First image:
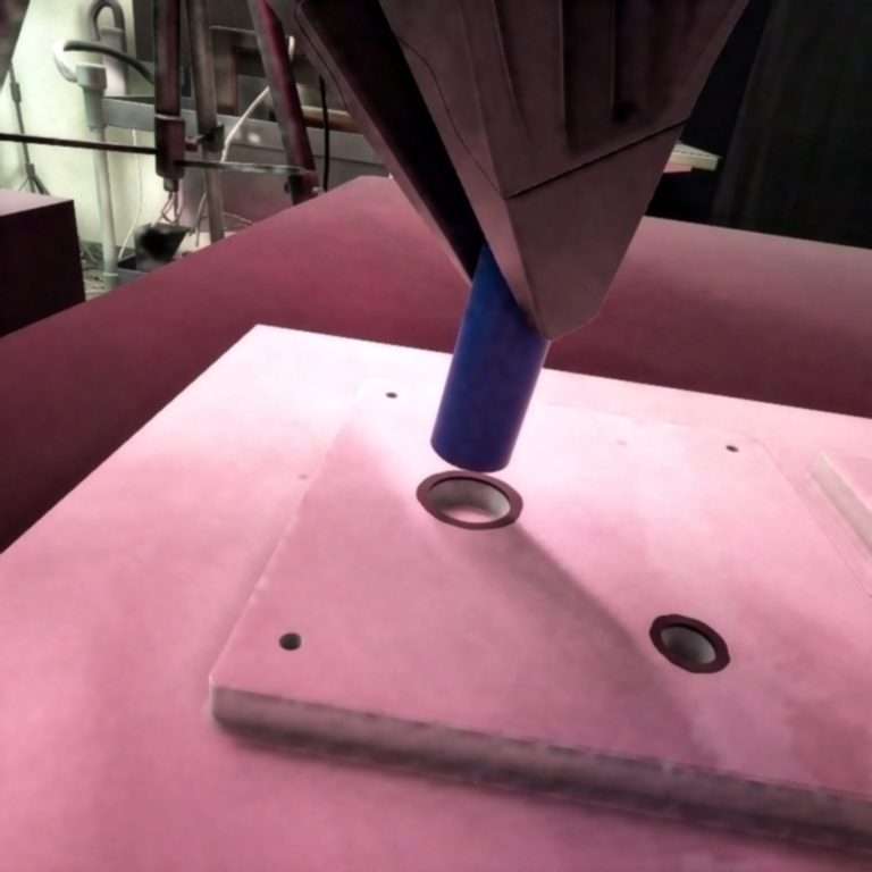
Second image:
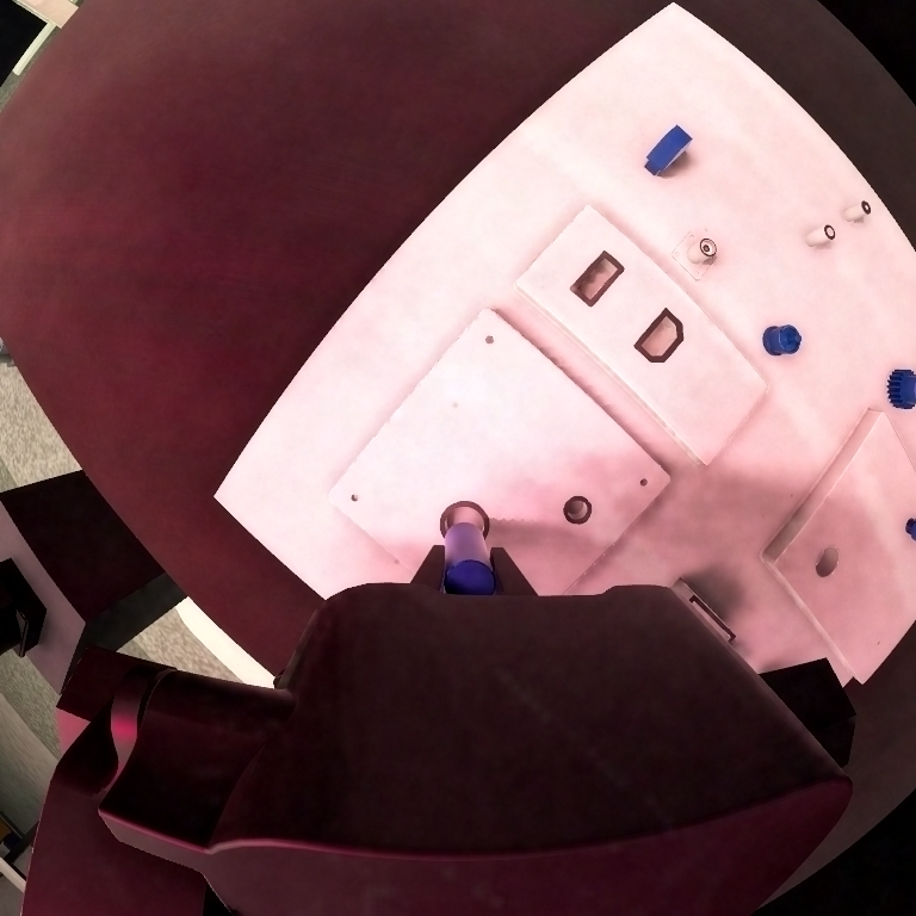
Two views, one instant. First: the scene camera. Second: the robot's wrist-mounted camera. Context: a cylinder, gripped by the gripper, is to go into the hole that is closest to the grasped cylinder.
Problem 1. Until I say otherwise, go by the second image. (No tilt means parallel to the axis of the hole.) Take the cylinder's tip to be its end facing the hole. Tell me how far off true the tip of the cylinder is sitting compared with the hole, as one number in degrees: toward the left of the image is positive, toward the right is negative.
5°
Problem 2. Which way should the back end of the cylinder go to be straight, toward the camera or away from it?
Away from the camera, by 5°.
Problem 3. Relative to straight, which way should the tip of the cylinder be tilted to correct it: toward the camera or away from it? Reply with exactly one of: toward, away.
toward
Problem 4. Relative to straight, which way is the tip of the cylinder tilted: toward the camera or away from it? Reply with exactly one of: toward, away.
away
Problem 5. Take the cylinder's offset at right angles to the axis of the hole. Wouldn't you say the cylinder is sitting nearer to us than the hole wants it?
No
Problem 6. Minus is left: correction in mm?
-1 mm
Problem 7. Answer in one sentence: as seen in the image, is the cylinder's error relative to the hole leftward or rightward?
Its error is rightward.
